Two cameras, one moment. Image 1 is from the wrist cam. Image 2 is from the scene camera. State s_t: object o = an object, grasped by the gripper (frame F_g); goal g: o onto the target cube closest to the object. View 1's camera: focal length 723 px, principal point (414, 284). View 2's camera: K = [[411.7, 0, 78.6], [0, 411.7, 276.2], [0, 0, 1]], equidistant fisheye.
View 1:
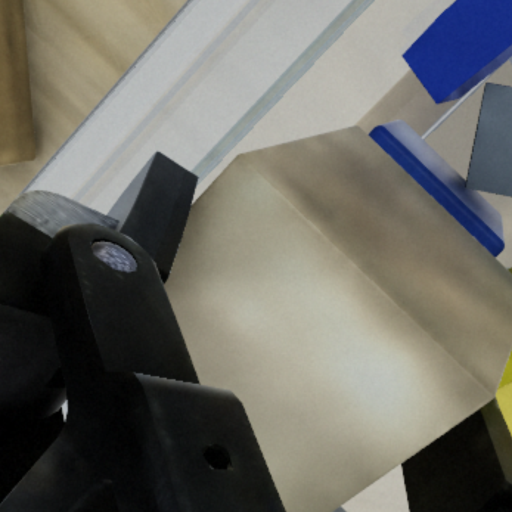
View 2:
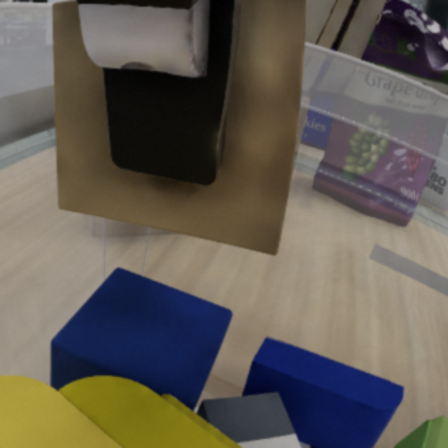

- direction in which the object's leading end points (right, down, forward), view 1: [0.25, -0.32, 0.91]
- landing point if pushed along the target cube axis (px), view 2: (157, 325)
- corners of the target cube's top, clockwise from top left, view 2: (117, 264), (234, 308), (195, 406), (48, 339)
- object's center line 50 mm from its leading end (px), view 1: (258, 385)
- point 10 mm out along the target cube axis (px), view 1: (378, 256)
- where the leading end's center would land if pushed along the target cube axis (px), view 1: (388, 241)
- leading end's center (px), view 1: (358, 285)
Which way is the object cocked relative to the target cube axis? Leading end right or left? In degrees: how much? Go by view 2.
right, 8.3°
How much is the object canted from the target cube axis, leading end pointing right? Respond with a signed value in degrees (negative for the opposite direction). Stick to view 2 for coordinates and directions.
8.3
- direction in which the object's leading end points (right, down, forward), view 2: [0.05, 0.87, 0.50]
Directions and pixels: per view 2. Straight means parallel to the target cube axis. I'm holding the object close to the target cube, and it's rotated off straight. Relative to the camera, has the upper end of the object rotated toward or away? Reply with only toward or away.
away
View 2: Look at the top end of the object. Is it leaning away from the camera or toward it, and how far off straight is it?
Away from the camera, 5.5 degrees
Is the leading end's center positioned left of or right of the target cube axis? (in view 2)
right
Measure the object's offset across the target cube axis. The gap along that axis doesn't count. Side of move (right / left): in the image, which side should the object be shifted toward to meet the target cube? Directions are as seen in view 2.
Left
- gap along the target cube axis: 49.3 mm
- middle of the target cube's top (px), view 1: (383, 248)
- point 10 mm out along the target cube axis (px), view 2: (155, 302)
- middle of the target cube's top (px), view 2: (150, 323)
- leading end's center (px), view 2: (186, 196)
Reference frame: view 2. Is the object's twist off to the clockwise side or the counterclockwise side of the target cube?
clockwise
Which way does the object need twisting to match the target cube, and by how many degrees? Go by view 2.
Counterclockwise, 4.2°
